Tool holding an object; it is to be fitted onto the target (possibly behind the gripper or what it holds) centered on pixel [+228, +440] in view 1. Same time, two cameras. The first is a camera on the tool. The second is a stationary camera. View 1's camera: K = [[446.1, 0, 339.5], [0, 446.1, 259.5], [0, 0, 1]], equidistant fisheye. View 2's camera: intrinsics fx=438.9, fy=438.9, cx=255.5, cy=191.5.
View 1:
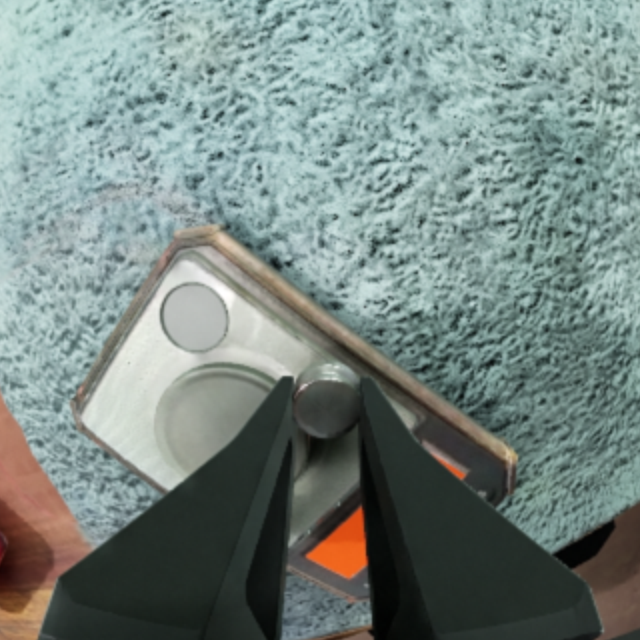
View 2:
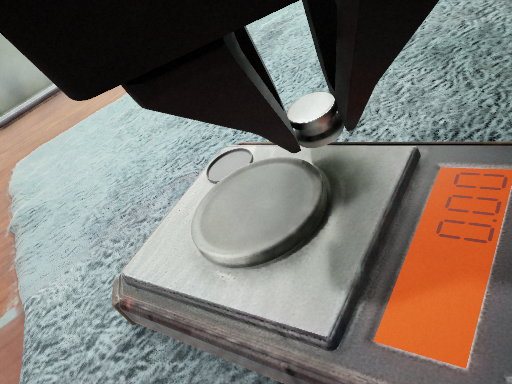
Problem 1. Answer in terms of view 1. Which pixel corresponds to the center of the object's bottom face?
(327, 389)
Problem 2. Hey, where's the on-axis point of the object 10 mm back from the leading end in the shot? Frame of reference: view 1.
(326, 408)
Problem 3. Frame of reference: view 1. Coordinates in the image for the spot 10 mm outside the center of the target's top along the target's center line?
(220, 458)
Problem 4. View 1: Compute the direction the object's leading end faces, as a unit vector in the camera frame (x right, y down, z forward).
[-0.01, -0.17, 0.99]
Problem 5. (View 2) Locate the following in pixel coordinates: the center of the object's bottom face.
(320, 132)
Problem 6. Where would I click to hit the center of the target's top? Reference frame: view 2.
(254, 203)
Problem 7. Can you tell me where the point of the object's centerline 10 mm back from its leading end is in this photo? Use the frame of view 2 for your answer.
(310, 108)
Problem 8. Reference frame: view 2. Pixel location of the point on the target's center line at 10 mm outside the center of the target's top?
(241, 180)
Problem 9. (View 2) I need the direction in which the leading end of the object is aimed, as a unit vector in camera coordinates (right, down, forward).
[0.39, 0.69, 0.62]
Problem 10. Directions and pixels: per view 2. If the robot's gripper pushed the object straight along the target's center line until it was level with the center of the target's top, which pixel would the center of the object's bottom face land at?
(323, 140)
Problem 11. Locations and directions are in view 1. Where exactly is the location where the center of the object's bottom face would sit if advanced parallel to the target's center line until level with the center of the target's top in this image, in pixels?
(327, 384)
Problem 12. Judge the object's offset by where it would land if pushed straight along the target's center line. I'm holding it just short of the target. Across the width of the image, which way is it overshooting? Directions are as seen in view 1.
To the right.
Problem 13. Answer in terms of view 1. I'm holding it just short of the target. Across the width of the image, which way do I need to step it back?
To the left.
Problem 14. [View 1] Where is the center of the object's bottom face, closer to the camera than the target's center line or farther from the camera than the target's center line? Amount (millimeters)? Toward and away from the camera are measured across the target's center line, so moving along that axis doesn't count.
26 mm closer
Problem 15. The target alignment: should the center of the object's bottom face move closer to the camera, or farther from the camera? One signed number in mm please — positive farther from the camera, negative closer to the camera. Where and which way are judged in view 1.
+26
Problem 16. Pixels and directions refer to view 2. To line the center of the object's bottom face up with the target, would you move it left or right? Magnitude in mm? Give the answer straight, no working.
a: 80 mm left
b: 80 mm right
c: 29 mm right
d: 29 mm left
d
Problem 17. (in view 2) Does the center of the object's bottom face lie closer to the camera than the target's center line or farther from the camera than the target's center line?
Farther
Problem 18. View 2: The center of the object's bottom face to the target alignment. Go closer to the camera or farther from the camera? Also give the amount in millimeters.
16 mm closer
